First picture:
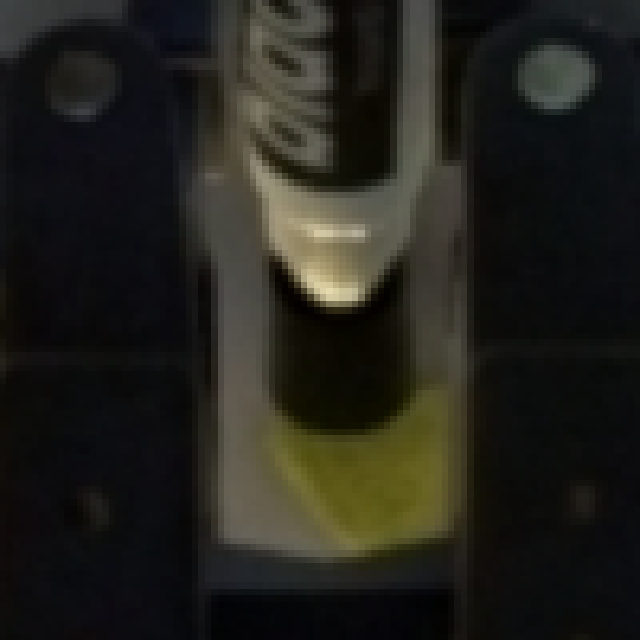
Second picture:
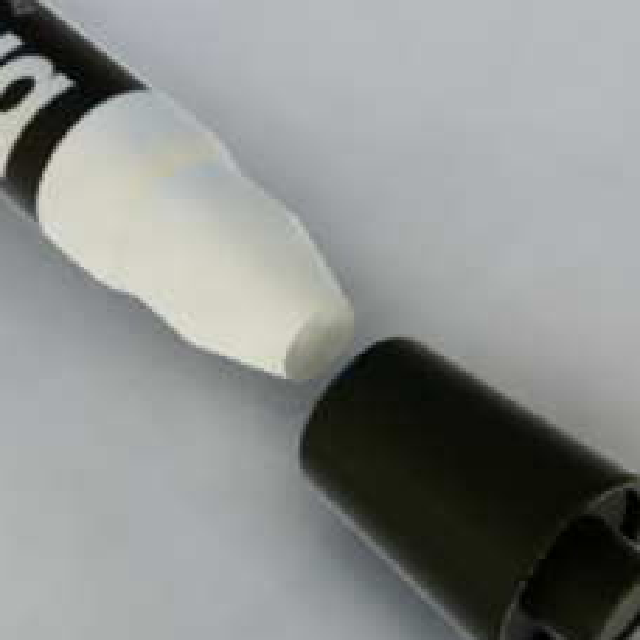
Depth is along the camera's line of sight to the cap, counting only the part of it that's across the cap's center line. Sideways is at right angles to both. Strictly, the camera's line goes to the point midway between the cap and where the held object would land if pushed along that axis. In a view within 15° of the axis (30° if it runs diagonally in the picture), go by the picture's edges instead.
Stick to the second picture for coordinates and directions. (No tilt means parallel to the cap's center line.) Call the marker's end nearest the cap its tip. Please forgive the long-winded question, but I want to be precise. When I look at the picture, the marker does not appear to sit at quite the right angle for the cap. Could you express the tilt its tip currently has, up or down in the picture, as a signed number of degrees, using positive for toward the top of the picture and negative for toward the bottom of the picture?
-2°
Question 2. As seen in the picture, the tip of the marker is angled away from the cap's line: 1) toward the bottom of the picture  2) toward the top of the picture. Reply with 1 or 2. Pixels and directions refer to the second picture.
1
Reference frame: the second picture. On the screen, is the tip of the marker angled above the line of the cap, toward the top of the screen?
No
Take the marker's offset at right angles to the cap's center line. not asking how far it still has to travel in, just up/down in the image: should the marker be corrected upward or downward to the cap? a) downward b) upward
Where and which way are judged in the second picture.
a
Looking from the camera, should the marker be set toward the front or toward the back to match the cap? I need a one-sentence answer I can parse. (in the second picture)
It should be set toward the back.
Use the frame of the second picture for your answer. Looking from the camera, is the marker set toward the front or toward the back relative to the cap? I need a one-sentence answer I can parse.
It is set toward the front.
